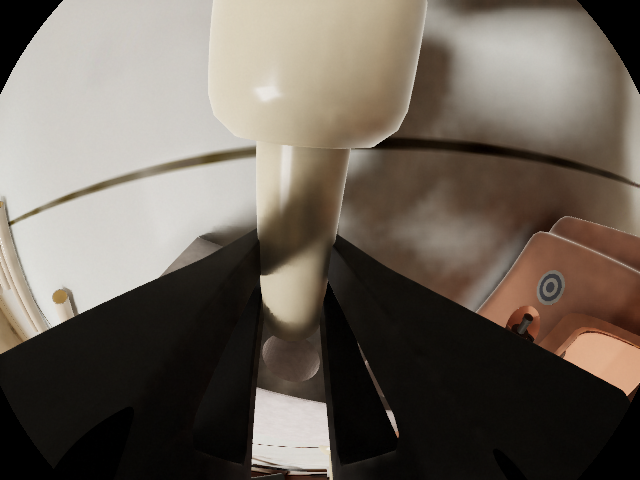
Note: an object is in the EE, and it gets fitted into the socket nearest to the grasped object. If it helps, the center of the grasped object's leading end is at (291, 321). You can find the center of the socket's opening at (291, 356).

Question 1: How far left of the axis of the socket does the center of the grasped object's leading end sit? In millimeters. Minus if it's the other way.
5
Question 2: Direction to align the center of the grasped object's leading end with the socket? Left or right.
Right
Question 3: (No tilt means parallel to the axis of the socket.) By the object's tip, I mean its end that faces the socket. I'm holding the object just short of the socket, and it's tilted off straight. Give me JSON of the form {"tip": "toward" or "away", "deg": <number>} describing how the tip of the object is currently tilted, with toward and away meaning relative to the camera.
{"tip": "away", "deg": 5}
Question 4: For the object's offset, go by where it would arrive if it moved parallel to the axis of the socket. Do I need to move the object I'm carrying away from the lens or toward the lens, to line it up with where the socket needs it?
I need to move it toward the lens.
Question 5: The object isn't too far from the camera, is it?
Yes, it is.
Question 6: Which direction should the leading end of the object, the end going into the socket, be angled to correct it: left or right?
left
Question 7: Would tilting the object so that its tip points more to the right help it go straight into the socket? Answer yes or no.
no
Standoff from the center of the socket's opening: 12 mm
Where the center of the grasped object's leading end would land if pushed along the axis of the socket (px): (282, 341)
